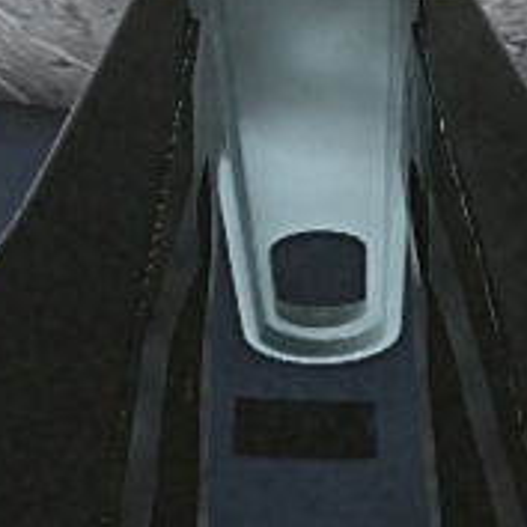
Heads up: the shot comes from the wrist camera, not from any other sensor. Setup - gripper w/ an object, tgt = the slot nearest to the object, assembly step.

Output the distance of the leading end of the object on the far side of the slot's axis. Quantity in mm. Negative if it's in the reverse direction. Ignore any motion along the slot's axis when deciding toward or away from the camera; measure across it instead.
-1.9
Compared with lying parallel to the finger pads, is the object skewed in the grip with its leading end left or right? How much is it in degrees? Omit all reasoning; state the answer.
right, 1 degree
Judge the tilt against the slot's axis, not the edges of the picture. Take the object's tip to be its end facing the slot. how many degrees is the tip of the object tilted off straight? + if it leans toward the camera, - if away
-3°
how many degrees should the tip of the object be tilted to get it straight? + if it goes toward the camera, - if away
+3°
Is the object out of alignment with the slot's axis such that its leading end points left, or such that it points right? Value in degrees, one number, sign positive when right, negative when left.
7
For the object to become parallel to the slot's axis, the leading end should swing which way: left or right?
left
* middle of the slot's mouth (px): (305, 429)
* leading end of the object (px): (324, 338)
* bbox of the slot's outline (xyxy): [231, 396, 378, 459]
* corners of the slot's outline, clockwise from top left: (235, 396), (376, 401), (378, 459), (231, 455)
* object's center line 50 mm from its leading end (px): (303, 101)
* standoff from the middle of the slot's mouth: 34.3 mm
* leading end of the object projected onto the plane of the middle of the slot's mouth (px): (301, 440)
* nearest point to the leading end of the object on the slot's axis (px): (330, 325)
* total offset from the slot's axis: 1.9 mm
